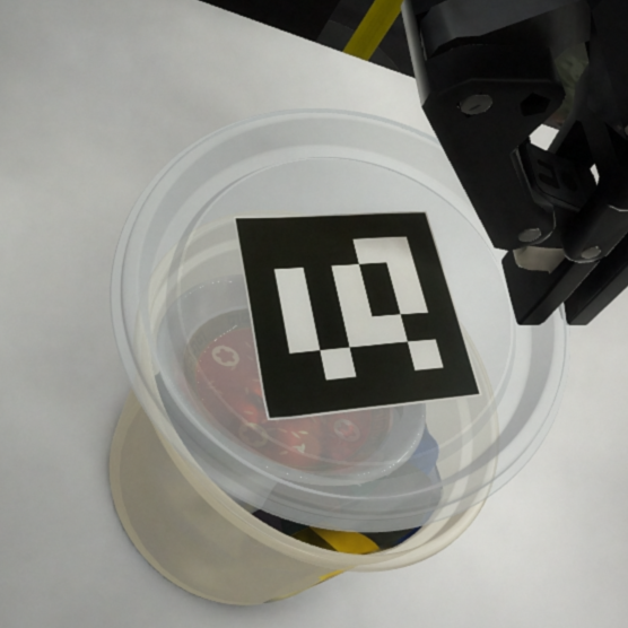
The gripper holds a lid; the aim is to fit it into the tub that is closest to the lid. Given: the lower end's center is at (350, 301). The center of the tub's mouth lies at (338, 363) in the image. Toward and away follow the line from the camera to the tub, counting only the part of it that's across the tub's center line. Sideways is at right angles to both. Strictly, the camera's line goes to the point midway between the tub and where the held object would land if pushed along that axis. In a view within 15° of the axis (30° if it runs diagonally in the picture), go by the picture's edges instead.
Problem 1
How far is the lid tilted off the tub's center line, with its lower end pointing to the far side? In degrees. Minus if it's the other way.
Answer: 17
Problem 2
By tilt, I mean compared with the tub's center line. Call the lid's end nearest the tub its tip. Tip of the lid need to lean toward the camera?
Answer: Yes
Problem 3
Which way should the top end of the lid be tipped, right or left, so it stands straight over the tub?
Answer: It should be tipped right.
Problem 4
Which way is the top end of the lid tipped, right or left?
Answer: It's tipped left.
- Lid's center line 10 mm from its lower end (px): (359, 283)
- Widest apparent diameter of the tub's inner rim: 385 px
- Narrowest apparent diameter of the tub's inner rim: 285 px
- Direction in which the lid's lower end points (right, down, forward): [-0.28, 0.52, 0.81]
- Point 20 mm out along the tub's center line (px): (372, 325)
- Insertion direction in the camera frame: [-0.51, 0.61, 0.61]
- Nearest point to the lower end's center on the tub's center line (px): (379, 318)
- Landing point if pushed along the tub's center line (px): (310, 348)
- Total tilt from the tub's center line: 19°
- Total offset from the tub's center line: 9.2 mm
